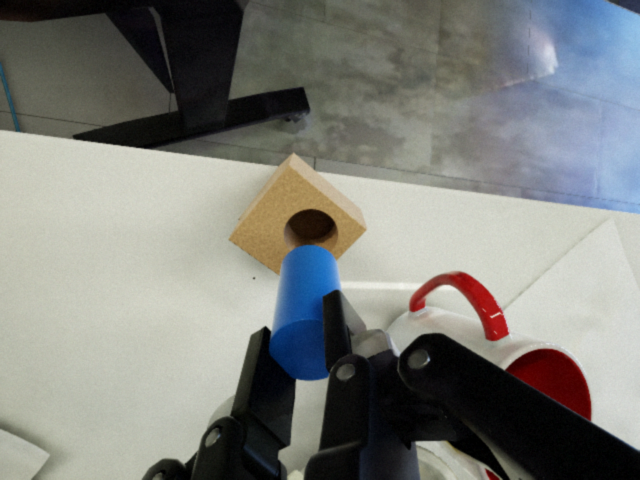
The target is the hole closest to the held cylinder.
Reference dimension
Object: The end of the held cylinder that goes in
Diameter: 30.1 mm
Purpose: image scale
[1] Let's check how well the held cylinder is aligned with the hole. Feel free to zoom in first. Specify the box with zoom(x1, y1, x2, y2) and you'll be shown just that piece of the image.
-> zoom(180, 160, 390, 370)
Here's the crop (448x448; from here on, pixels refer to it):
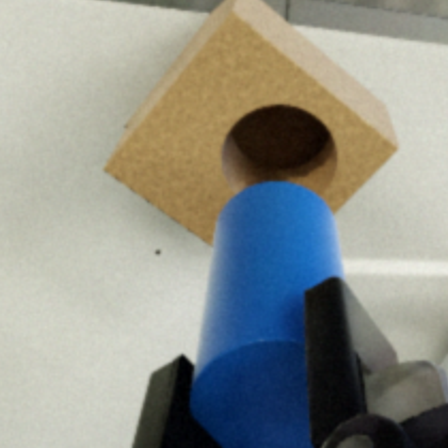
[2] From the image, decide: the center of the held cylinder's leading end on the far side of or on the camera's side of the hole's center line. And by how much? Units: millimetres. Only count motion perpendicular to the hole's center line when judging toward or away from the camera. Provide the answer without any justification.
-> Far side, 9 mm
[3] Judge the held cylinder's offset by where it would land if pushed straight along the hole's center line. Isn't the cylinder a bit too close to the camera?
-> No
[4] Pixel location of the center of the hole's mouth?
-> (279, 160)
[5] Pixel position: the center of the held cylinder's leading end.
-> (276, 236)
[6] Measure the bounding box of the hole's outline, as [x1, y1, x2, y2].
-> [221, 105, 337, 212]
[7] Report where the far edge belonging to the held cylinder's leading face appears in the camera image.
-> (273, 288)
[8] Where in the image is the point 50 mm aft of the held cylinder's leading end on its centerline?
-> (275, 377)
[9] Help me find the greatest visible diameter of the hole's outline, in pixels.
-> 116 px
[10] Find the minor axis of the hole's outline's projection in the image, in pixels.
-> 107 px
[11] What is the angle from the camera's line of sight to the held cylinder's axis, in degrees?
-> 30 degrees
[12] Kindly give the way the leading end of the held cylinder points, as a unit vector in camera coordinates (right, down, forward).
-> [-0.02, -0.43, 0.90]
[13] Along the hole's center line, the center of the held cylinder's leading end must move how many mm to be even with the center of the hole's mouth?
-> 25 mm
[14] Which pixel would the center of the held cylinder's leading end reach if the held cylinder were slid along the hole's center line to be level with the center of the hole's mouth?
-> (278, 190)
